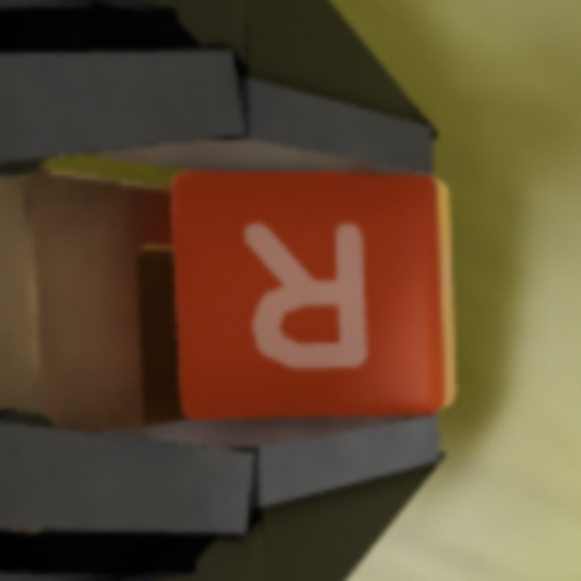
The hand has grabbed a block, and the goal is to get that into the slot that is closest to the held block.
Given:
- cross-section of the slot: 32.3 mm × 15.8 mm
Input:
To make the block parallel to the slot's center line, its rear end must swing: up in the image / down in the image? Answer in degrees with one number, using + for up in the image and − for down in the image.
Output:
-1
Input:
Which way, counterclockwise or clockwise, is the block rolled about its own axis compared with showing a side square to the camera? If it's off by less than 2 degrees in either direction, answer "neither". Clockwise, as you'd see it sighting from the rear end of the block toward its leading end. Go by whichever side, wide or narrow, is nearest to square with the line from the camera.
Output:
neither
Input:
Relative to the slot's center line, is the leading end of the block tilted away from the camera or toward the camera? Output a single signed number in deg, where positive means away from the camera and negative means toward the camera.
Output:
-12
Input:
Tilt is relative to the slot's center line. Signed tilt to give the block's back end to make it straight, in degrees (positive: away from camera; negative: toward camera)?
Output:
-12°
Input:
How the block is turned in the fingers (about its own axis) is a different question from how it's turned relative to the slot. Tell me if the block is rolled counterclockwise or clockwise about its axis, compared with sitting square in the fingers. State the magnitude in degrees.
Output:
0 degrees
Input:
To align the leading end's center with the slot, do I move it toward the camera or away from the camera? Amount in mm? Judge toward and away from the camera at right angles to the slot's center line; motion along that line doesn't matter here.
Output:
away, 1.9 mm
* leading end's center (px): (190, 297)
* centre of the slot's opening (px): (177, 371)
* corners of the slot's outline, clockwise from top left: (135, 243), (205, 248), (214, 486), (147, 506)
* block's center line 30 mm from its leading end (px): (438, 293)
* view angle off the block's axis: 73 degrees
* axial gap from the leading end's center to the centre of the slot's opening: 2.9 mm
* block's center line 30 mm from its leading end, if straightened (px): (426, 294)
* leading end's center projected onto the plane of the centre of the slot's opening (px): (167, 297)
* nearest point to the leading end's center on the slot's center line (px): (200, 371)
